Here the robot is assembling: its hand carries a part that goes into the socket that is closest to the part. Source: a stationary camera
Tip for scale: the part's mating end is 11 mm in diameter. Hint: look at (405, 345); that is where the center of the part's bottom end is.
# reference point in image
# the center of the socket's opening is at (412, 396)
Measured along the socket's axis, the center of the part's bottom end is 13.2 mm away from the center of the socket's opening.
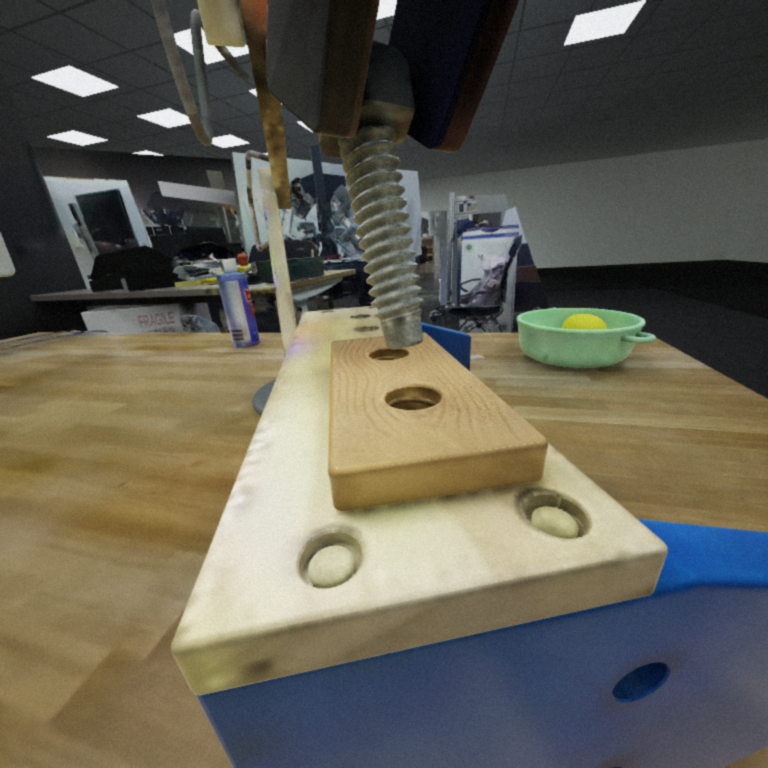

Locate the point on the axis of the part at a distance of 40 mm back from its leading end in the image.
(367, 145)
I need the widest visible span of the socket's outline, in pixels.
56 px
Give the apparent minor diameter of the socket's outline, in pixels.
24 px
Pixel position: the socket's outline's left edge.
(384, 397)
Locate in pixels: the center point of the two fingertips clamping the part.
(367, 122)
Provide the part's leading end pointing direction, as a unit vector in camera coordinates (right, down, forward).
[0.20, 0.95, 0.23]
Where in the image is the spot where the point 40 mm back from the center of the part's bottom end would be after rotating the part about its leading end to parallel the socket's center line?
(396, 127)
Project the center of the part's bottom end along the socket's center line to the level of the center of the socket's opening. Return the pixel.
(407, 399)
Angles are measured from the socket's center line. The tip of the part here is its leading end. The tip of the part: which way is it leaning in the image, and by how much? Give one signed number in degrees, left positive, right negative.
-8°
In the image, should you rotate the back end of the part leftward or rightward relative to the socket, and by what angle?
Rightward, 8°
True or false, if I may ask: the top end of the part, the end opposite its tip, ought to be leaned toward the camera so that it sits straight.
True
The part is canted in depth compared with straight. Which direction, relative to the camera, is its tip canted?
Toward the camera
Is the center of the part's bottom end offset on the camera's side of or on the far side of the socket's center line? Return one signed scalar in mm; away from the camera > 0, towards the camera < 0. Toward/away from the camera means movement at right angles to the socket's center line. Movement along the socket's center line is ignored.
-1
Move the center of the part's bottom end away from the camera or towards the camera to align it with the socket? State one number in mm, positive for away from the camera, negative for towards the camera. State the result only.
1
